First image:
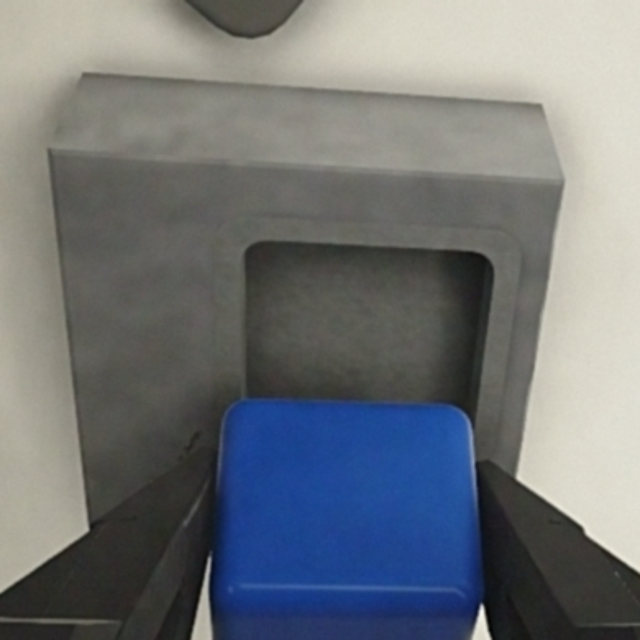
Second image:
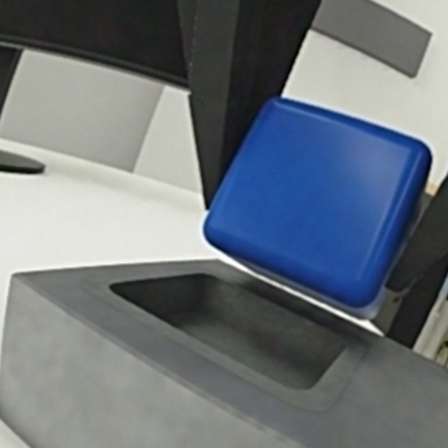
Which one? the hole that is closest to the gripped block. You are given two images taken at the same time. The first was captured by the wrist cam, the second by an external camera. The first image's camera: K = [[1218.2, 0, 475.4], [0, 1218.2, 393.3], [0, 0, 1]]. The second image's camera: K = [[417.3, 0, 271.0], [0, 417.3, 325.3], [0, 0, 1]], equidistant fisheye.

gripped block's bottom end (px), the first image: [343, 463]
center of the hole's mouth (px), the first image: [363, 351]
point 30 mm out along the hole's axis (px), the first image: [365, 462]
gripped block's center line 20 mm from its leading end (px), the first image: [343, 560]
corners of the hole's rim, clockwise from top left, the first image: [239, 238], [497, 252], [471, 449], [241, 442]
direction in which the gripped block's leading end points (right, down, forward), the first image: [-0.07, -0.78, 0.63]
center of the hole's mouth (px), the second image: [242, 316]
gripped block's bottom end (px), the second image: [293, 287]
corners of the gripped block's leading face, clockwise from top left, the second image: [194, 238], [362, 311], [367, 325], [249, 272]
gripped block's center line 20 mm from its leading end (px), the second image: [326, 214]
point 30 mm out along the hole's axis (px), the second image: [295, 176]
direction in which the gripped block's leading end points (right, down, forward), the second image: [-0.42, 0.91, 0.05]
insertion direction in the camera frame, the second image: [-0.36, 0.89, 0.29]
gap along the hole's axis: 5.9 mm
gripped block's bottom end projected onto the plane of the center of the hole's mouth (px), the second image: [284, 309]
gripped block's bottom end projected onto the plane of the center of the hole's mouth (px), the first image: [344, 442]
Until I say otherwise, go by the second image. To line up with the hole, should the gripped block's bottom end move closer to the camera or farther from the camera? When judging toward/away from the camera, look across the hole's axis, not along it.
closer
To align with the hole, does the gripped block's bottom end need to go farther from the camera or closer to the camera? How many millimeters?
18.5 mm closer
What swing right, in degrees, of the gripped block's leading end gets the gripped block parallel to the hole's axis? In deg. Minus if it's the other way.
3
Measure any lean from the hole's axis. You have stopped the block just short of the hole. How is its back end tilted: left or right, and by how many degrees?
Right, 3°
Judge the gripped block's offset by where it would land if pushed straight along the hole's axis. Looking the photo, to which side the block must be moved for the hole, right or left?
Left
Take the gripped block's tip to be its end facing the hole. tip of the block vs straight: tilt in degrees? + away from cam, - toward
-14°
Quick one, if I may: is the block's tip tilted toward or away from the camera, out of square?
Toward
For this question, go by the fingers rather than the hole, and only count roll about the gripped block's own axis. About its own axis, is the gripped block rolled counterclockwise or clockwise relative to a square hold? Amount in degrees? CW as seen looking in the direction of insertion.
1° clockwise
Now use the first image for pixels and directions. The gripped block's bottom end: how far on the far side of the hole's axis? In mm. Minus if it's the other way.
19.9
